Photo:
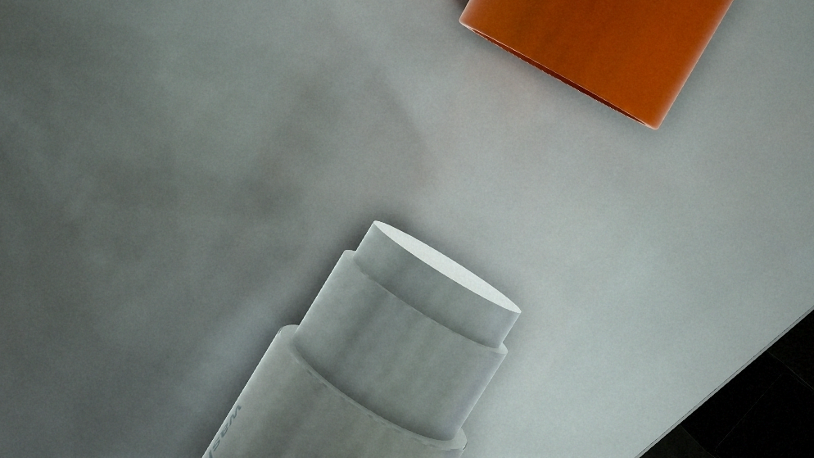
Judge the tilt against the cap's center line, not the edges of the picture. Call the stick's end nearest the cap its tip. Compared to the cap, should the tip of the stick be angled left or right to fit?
Left.
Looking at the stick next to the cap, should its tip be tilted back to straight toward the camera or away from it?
Its tip should be tilted back toward the camera.
